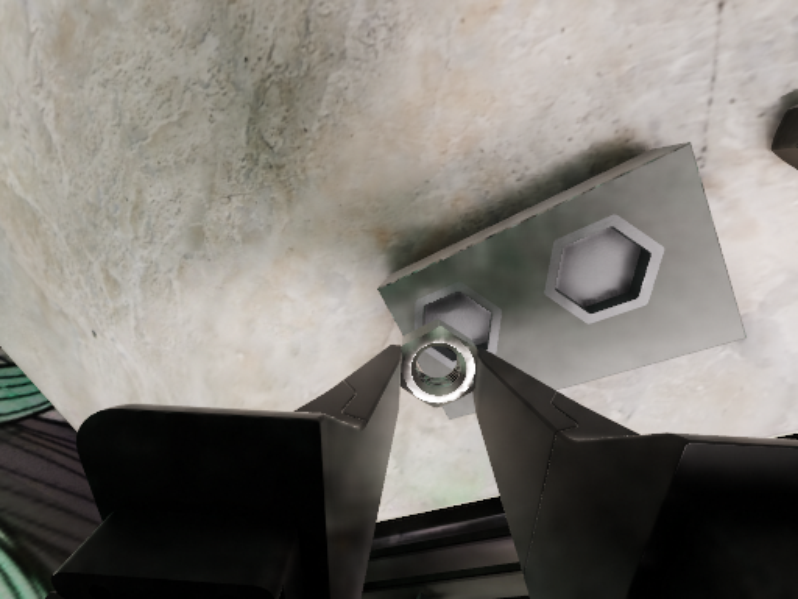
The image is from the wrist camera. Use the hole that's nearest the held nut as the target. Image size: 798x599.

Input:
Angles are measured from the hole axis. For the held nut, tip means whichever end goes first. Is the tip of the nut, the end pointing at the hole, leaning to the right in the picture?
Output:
No

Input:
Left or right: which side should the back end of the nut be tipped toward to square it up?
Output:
Left

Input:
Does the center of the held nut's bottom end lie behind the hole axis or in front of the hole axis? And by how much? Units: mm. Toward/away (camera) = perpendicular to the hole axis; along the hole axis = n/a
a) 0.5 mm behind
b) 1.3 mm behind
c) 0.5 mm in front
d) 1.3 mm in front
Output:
b

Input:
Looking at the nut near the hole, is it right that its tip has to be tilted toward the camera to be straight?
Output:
Yes

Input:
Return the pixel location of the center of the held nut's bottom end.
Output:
(435, 356)

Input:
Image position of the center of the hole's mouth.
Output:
(455, 327)

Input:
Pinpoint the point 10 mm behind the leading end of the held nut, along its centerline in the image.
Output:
(438, 366)

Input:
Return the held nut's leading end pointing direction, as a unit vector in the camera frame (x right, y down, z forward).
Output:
[0.04, -0.16, 0.99]

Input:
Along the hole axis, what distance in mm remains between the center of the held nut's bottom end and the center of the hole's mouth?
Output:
23.5 mm

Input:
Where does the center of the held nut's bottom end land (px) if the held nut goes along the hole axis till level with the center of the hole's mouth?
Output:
(442, 328)

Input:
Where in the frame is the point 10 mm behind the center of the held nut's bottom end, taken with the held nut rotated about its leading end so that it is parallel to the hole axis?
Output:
(432, 371)

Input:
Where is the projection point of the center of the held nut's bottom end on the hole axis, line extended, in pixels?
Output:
(451, 356)
